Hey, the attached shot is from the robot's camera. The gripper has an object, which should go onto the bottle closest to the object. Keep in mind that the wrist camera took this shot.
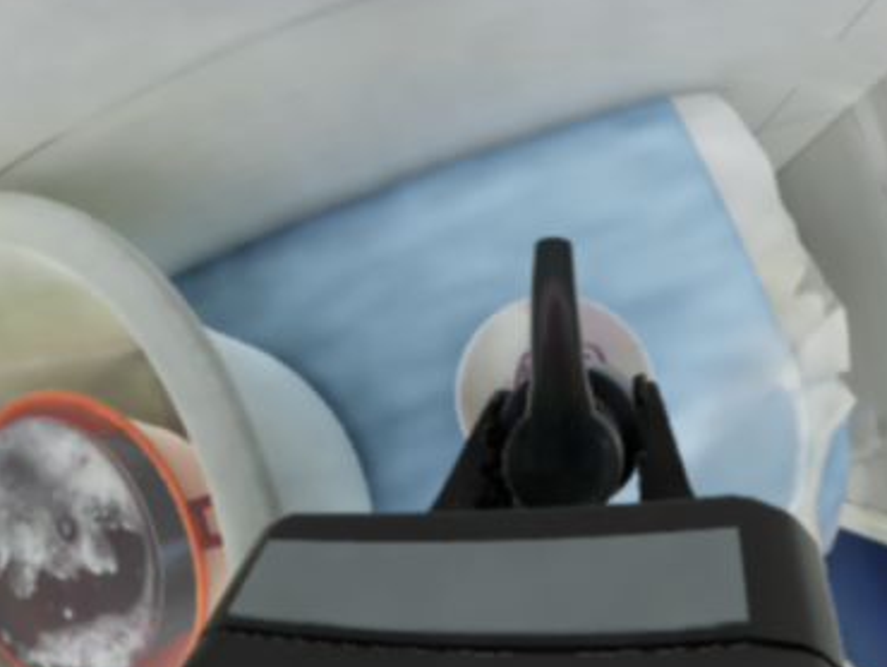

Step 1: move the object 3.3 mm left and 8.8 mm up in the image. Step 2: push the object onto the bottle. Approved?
No. Tilt the object's rear end 12° right and 6° up in the image, pivoting on its leading end. Then make that move, and push it straight on.

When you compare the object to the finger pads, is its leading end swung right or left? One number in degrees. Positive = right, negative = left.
0
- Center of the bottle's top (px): (564, 387)
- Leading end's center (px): (580, 426)
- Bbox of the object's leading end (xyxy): [515, 358, 647, 491]
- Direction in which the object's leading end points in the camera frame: [0.20, -0.04, 0.98]
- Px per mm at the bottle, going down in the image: 4.2
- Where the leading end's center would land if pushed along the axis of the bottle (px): (578, 424)
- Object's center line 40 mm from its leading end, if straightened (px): (600, 436)
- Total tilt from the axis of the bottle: 14°
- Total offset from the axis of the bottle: 9.4 mm
